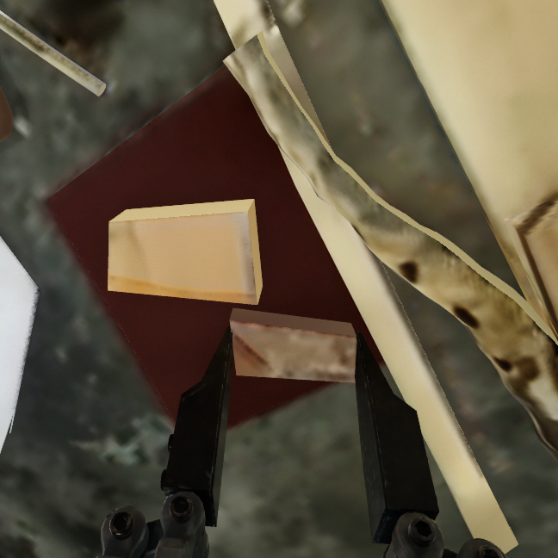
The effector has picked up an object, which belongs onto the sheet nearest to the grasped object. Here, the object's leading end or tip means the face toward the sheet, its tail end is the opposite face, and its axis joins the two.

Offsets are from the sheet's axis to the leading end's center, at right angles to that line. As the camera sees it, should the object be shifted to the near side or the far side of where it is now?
the near side
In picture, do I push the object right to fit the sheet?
No
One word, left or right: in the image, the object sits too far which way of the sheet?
right
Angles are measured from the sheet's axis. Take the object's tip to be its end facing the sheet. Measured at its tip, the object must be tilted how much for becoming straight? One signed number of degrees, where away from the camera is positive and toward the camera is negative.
-10°
